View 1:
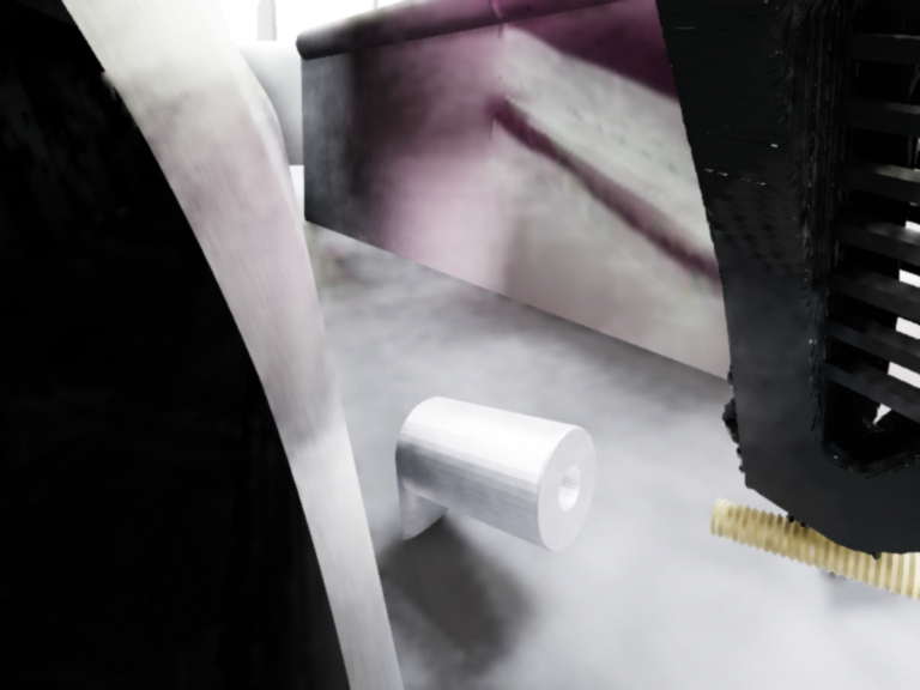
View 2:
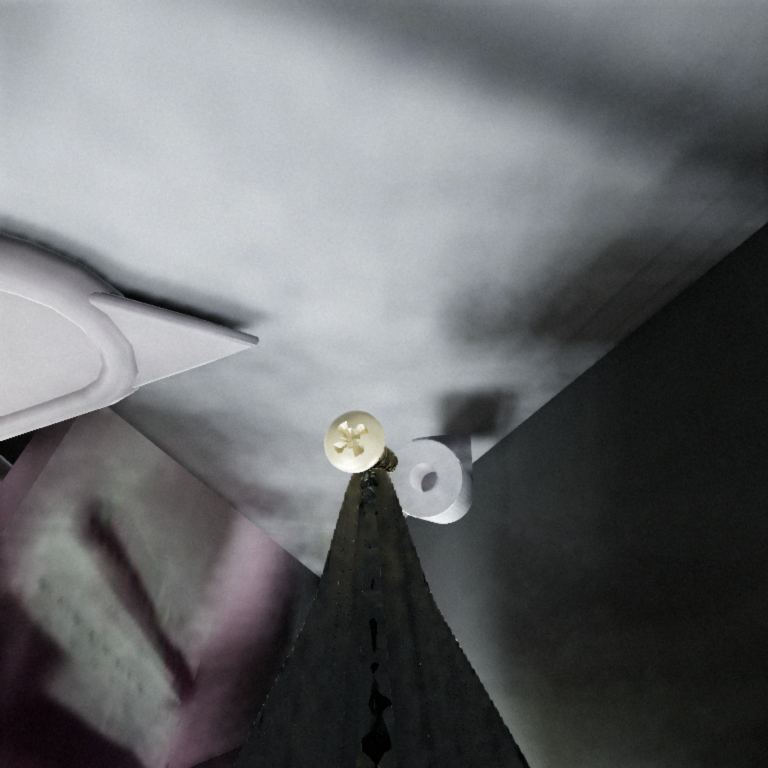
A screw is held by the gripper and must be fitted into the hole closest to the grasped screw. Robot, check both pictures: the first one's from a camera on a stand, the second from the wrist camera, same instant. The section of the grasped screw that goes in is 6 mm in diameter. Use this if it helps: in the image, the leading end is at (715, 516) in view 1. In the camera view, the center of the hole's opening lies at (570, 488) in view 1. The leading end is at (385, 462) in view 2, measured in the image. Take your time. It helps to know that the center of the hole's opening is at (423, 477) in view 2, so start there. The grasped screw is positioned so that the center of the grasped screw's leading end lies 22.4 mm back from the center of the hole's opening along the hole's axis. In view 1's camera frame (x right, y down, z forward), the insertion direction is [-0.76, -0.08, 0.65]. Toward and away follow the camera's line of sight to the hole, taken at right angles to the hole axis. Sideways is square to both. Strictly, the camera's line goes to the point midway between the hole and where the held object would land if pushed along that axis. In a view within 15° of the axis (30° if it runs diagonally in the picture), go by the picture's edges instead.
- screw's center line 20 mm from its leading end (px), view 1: (890, 568)
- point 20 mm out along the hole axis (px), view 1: (690, 526)
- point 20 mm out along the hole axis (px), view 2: (408, 466)
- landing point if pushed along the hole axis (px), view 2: (406, 475)
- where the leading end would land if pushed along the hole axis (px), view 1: (582, 477)
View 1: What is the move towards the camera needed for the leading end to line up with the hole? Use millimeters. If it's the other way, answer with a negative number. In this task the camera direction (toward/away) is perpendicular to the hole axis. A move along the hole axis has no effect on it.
4.3
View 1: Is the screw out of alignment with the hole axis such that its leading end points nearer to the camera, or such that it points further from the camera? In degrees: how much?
further, 1 degree
